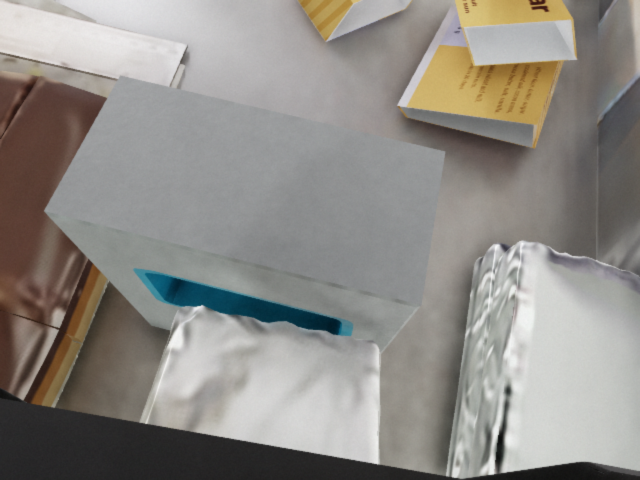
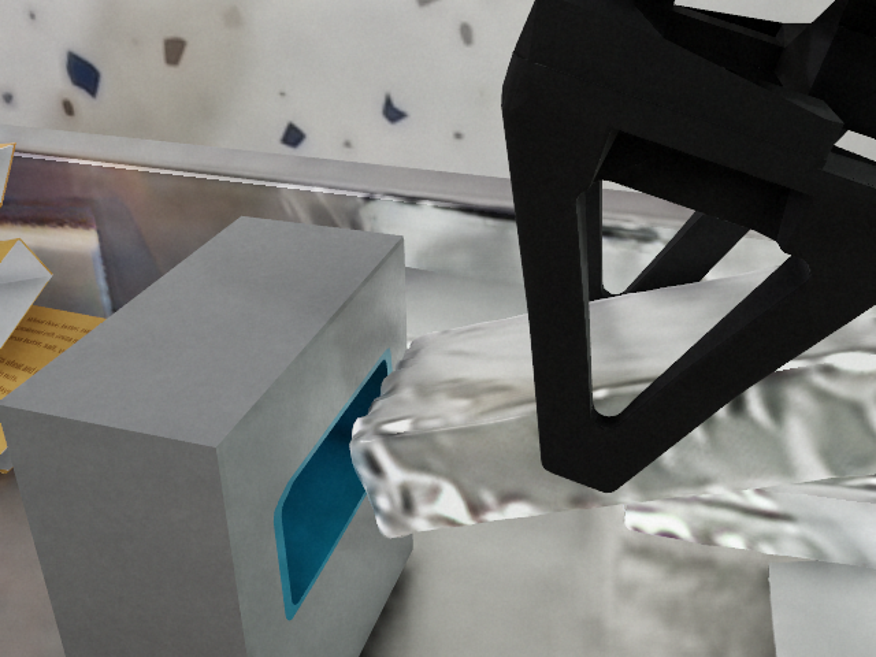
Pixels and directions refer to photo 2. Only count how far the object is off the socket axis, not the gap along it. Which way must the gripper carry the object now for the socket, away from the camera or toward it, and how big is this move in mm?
Toward the camera, 6 mm.
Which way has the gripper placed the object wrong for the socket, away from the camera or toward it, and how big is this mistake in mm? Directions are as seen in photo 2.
Away from the camera, 6 mm.
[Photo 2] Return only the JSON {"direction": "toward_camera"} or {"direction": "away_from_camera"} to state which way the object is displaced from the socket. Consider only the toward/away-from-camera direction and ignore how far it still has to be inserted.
{"direction": "away_from_camera"}
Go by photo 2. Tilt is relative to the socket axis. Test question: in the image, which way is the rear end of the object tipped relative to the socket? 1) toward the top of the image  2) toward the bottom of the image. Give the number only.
1
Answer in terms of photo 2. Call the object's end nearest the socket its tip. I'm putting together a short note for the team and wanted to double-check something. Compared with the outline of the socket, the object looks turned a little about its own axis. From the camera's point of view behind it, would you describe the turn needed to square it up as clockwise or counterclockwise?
Counterclockwise
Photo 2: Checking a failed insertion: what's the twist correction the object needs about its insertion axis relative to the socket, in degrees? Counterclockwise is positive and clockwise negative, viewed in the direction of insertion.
6°
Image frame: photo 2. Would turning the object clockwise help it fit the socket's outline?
No.
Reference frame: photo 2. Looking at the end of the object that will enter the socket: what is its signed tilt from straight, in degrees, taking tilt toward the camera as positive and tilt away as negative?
-6°
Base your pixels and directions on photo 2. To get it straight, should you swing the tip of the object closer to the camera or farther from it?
closer
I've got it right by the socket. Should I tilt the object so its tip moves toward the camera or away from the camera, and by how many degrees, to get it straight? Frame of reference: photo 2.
Tip toward the camera, 6°
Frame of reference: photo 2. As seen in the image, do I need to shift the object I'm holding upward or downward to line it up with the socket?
downward
